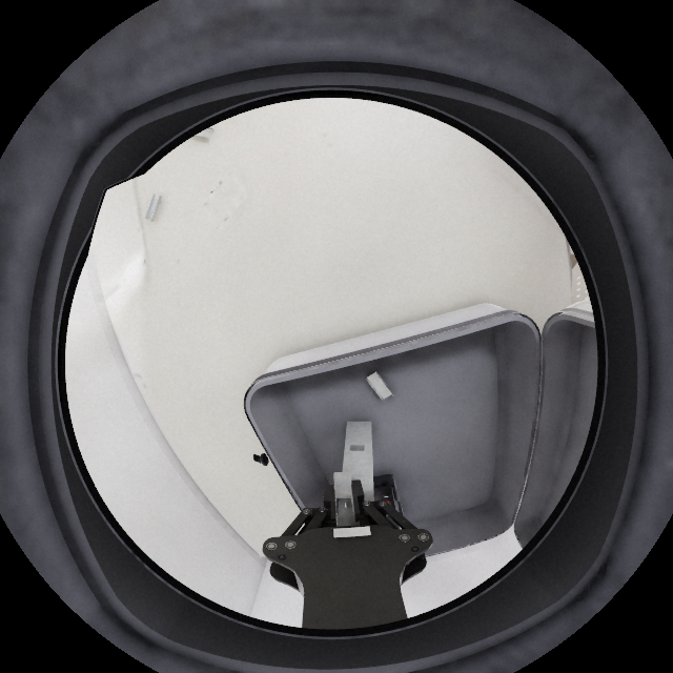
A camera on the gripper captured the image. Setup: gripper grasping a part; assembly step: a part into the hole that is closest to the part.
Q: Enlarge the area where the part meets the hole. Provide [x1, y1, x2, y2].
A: [280, 440, 390, 550]
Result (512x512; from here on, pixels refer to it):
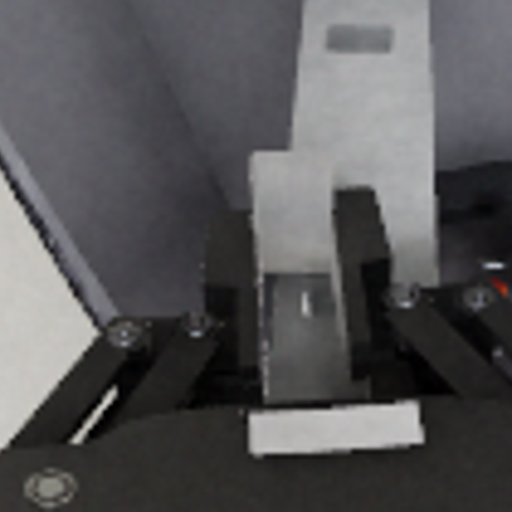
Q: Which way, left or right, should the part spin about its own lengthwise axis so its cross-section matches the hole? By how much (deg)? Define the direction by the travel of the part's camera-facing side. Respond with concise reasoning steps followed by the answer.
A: Across its leading end, its midline runs from [259, 284] to [333, 284]
Matched to the hole, that would run from [259, 283] to [333, 285]
So it's rolled about 2° right
So: Left, 2°
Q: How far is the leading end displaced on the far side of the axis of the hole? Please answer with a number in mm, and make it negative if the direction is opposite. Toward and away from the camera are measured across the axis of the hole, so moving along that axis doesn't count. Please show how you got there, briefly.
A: Leading end at [296, 284], hole at [347, 296]
Gap along the axis ≈ 1.8 mm
Pushed straight in, it lands at [296, 290]
Its miss has a component of 7.1 px away from the camera
Scale that way ≈ 4.49 px/mm
Offset = 7.1 / 4.49 = 1.6 mm
So: 1.6
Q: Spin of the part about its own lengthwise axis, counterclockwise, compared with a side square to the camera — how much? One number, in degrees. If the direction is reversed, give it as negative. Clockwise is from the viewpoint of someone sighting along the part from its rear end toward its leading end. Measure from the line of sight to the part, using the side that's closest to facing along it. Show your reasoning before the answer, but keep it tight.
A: Across its leading end, its midline runs from [259, 284] to [333, 284]
Square to the camera, that would run from [259, 286] to [333, 282]
So it's rolled about 4° clockwise
So: -4
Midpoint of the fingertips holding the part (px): [292, 226]
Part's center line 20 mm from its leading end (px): [293, 213]
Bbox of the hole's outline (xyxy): [303, 276, 391, 315]
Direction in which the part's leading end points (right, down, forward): [0.04, 0.95, 0.30]
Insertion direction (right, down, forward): [0.04, 0.95, 0.30]
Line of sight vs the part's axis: 37°
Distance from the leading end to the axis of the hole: 8.7 mm
